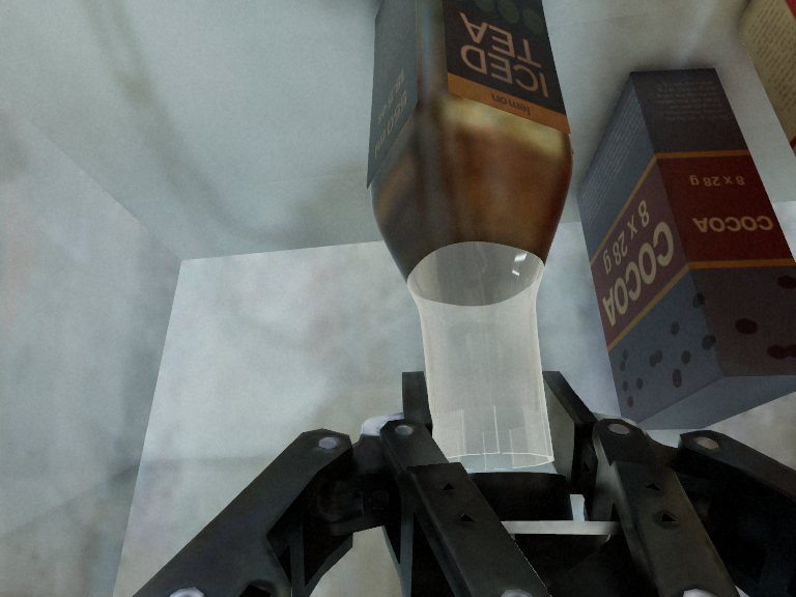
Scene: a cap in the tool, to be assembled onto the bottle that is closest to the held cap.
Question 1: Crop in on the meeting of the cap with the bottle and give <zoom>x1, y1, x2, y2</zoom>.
<zoom>330, 337, 590, 597</zoom>
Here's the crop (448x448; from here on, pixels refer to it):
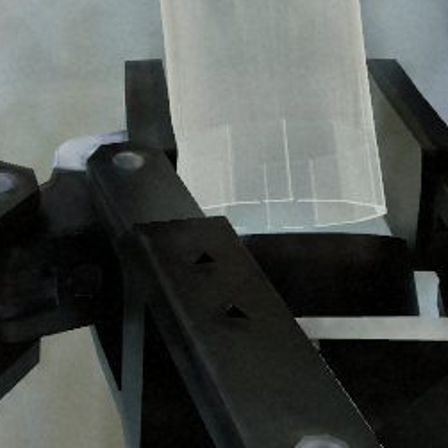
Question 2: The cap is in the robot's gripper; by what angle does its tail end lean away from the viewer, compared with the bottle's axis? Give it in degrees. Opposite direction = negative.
+0.3
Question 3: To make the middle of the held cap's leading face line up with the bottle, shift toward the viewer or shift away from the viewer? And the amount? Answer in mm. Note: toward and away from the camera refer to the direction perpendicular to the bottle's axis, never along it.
Unclear from this view: probably between 7.0 mm toward and 3.0 mm away. I'd look again from closer, or from another side.
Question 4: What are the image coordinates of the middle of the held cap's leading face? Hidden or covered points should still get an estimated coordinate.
[282, 245]
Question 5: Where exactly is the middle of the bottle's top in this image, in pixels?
[278, 216]
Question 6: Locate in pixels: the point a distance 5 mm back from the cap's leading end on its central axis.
[284, 277]
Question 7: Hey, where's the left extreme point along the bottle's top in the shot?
[174, 219]
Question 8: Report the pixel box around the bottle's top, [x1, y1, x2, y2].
[174, 200, 386, 229]
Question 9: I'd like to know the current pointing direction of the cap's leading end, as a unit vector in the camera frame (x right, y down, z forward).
[-0.01, -0.91, 0.43]
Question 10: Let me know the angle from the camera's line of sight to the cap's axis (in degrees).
84.9
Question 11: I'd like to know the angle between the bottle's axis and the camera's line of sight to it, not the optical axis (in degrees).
82.8
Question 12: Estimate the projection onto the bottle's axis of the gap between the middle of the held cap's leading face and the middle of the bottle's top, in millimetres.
4.5
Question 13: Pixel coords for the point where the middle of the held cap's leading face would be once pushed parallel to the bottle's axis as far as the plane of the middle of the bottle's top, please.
[279, 217]
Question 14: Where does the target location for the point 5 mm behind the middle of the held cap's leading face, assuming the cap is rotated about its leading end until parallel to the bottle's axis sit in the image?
[285, 277]
